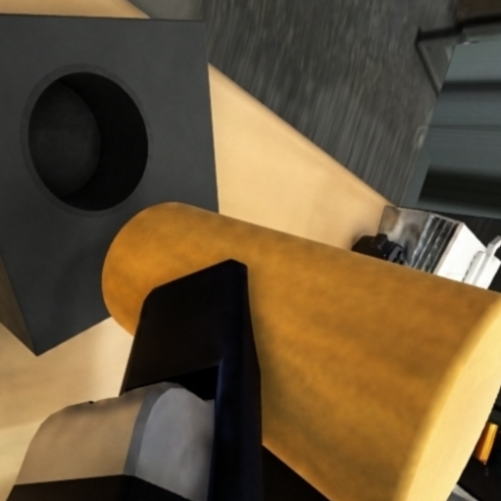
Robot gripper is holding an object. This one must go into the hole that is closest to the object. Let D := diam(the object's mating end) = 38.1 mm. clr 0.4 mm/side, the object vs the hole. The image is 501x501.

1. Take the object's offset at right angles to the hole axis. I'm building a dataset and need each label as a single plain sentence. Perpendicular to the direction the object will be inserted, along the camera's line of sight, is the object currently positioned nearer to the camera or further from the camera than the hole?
It is positioned further from the camera.
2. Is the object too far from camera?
Yes
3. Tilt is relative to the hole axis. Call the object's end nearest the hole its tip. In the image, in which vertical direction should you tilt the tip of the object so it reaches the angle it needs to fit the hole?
Down
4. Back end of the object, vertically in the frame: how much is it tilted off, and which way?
2.6°, down
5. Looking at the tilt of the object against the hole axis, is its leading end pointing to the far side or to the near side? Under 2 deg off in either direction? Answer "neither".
far side
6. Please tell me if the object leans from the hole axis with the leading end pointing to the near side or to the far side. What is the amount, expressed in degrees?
6.0 deg to the far side
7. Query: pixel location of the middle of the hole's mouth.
[95, 145]
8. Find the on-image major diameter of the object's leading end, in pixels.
139
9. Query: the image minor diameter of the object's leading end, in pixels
109
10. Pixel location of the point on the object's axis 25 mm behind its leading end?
[226, 302]
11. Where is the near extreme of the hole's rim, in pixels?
[29, 120]
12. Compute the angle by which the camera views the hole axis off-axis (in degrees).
30.6
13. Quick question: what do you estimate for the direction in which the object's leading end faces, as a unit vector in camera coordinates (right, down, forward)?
[-0.65, -0.29, 0.71]
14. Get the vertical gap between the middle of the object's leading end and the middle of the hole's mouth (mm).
30.5
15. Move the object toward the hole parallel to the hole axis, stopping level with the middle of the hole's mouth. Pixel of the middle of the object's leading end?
[104, 245]
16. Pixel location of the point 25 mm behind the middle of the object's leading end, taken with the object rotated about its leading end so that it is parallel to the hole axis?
[234, 298]
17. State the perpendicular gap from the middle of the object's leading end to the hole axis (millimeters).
31.1
